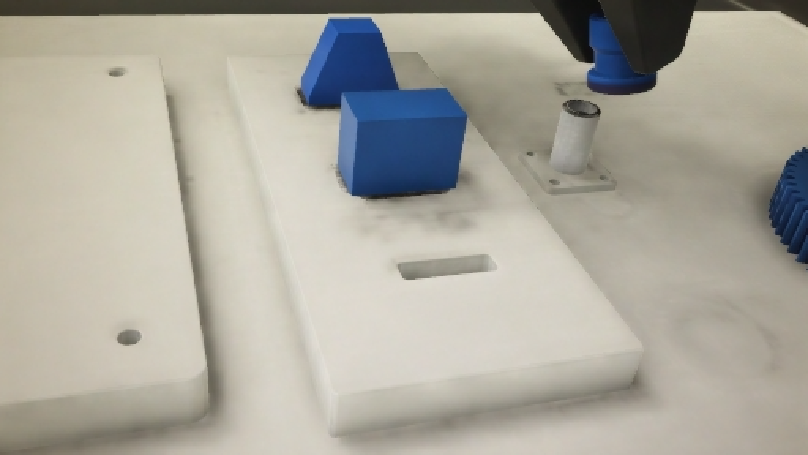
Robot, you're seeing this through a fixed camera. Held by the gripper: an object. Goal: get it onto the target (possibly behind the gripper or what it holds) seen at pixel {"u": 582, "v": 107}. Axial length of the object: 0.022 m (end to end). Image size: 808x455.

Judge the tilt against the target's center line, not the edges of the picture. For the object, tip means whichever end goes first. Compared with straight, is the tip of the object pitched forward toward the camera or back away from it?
The tip is pitched forward toward the camera.
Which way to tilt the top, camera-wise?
Toward the camera.
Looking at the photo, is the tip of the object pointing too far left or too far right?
It's pointing too far right.
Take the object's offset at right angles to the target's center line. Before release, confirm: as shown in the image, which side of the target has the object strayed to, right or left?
Right
